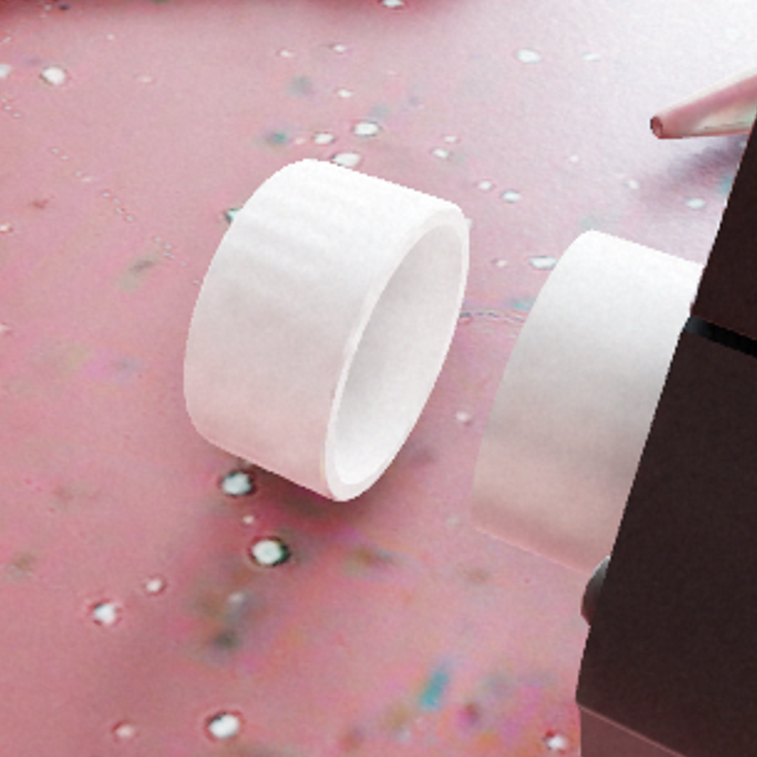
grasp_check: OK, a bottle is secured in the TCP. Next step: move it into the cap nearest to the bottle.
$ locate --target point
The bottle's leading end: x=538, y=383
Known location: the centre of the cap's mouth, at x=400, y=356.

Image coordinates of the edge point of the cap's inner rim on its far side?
x=435, y=368

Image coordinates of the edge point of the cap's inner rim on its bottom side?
x=348, y=484

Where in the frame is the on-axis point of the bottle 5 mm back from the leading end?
x=596, y=404

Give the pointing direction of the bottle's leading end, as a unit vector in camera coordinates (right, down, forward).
[-0.86, -0.36, 0.36]

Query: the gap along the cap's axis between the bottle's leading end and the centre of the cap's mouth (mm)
16 mm

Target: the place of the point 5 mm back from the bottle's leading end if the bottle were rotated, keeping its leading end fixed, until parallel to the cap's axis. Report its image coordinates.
x=595, y=405

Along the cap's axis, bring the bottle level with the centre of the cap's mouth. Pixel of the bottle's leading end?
x=361, y=314

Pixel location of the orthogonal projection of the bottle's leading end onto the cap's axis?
x=560, y=419

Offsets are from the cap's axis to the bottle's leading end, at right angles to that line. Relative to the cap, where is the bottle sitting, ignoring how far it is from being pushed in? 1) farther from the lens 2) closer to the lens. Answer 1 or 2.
2

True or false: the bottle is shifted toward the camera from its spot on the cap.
True

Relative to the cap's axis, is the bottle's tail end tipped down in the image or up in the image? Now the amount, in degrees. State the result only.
up, 1°
